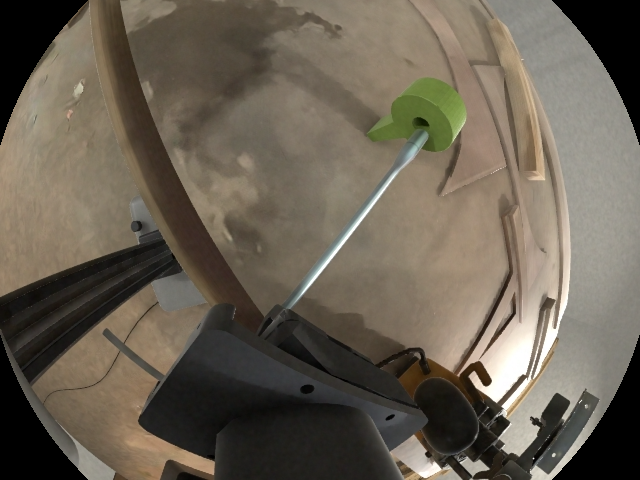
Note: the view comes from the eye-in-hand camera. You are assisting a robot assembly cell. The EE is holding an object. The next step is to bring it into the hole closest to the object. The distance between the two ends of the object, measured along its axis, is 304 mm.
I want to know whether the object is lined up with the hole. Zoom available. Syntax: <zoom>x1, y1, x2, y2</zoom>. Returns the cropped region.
<zoom>370, 100, 470, 200</zoom>
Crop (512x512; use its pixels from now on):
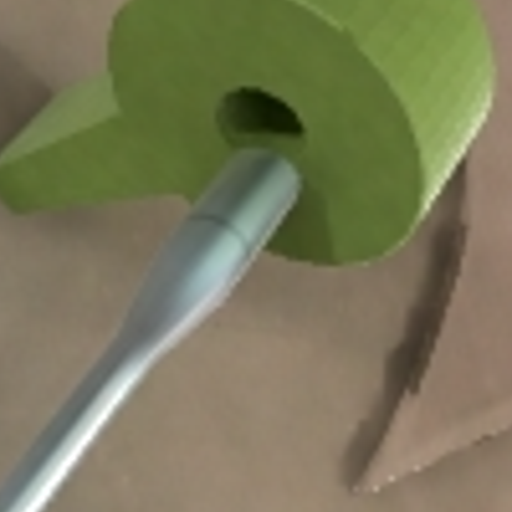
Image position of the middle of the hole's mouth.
x=259, y=128
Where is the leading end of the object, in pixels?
x=264, y=176
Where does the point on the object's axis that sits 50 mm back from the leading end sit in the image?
x=120, y=361
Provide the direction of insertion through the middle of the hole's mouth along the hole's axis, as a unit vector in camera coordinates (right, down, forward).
[0.64, -0.77, 0.08]
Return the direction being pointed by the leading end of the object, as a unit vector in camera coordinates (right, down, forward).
[0.63, -0.77, 0.09]
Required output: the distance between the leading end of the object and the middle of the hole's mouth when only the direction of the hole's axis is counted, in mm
5.4 mm
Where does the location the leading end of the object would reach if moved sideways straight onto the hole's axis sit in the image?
x=245, y=145
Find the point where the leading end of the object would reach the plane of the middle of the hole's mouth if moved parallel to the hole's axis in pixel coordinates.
x=277, y=159
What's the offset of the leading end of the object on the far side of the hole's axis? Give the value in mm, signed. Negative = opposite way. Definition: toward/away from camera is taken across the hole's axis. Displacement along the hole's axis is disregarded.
3.6
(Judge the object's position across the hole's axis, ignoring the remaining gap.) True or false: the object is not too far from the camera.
False
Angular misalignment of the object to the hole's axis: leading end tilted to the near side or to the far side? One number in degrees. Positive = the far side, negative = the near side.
1.0
